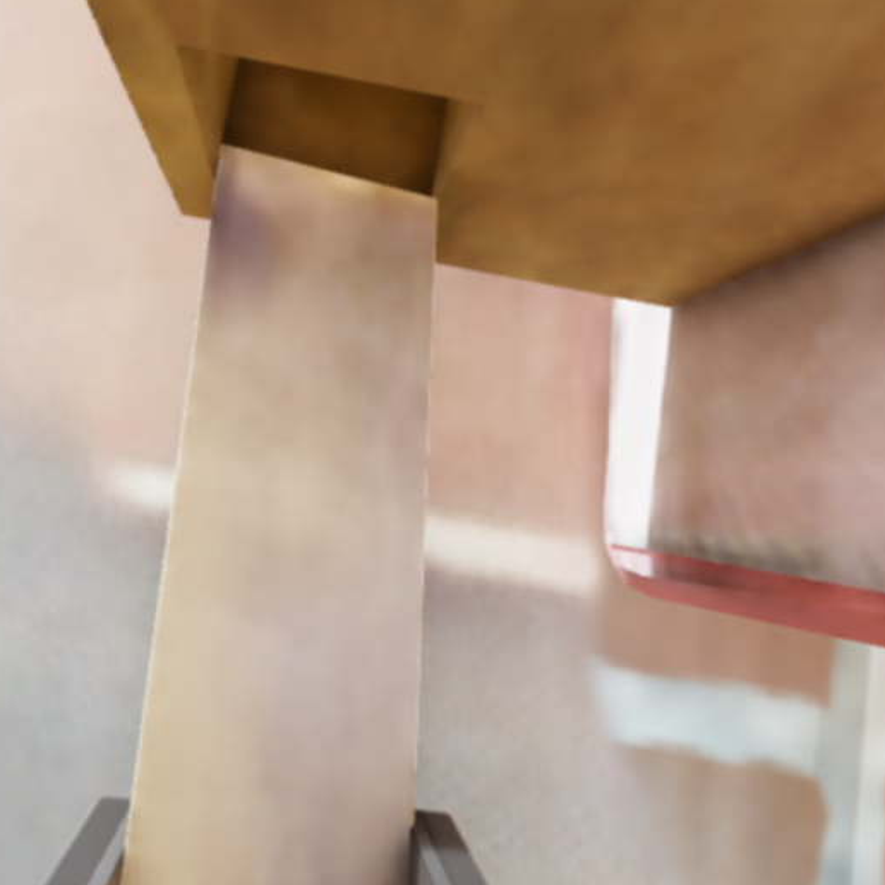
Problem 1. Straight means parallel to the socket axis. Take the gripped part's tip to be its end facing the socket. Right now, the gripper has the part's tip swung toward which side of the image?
Left
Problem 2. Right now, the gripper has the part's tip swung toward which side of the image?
Left
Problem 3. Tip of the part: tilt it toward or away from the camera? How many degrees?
Toward, 6°
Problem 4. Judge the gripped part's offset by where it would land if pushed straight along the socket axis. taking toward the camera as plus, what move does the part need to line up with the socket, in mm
+8.7 mm
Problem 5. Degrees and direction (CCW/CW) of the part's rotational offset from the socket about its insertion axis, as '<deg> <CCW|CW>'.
10 CW
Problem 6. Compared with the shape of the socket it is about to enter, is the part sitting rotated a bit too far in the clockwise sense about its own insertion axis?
Yes
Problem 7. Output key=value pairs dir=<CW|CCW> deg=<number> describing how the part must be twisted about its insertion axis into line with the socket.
dir=CCW deg=10
